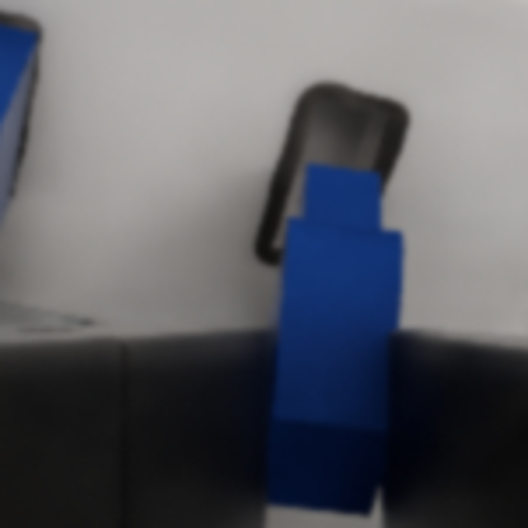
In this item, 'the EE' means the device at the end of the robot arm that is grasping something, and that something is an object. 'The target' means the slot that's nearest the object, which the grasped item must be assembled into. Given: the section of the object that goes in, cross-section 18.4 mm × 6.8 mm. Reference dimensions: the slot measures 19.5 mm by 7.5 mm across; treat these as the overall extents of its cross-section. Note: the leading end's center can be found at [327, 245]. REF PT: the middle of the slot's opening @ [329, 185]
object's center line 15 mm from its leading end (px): [324, 360]
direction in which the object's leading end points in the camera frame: [0.00, -0.51, 0.86]
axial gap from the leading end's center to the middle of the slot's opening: 8.7 mm
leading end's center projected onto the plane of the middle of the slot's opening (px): [327, 190]
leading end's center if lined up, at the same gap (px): [329, 240]

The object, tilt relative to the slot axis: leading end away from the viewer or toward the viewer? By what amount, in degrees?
toward, 1 degree

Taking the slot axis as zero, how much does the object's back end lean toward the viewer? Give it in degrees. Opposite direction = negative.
-1

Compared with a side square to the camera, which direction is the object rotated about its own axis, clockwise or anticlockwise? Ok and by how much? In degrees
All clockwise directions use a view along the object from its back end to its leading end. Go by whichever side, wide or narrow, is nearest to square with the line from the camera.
clockwise, 8 degrees

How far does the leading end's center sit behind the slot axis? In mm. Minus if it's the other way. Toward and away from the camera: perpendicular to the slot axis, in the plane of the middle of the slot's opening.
+0.6

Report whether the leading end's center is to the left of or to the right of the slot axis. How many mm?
left, 0.2 mm

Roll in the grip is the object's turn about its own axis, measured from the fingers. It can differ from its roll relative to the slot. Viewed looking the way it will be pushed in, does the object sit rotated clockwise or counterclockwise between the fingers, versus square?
clockwise

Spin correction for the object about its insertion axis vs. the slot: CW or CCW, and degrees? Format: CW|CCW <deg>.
CW 6

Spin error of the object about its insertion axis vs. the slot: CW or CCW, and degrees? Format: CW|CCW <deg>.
CCW 6
